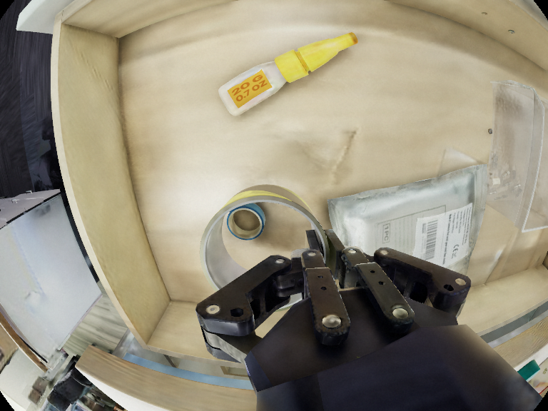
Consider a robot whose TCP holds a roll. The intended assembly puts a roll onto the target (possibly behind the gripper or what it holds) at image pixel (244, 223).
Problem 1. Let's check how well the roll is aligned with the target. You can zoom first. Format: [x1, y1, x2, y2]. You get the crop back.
[220, 170, 360, 310]
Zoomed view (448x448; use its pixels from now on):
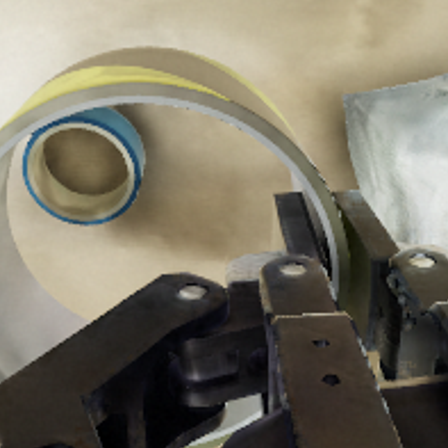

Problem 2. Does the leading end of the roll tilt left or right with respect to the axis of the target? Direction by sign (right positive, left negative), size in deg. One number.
-1

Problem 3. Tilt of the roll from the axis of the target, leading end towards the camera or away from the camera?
away

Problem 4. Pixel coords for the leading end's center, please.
(149, 206)

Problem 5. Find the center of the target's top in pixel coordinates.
(80, 173)

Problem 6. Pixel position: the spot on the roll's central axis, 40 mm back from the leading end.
(143, 268)

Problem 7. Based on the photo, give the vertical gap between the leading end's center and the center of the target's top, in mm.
9.9 mm

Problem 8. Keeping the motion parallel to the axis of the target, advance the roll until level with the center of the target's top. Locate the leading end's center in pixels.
(152, 189)
